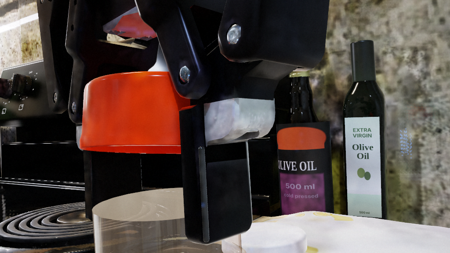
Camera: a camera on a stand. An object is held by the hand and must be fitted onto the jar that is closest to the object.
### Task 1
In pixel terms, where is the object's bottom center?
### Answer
(165, 151)
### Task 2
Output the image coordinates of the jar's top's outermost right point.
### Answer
(237, 194)
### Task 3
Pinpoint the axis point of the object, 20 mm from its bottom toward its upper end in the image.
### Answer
(166, 95)
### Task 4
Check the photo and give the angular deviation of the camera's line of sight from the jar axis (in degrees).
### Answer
79°
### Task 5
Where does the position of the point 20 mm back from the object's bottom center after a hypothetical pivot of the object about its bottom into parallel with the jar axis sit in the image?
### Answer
(162, 94)
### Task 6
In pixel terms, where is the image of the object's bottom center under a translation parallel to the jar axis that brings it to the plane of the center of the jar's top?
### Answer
(168, 200)
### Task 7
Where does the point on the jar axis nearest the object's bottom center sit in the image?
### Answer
(164, 150)
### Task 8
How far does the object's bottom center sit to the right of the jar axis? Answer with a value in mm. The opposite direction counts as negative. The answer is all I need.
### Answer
0
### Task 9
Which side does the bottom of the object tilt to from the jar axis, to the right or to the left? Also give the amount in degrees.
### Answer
Left, 4°
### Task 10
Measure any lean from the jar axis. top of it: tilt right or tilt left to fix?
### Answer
left
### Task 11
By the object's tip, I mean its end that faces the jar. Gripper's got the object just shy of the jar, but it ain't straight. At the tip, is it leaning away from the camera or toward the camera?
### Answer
Toward
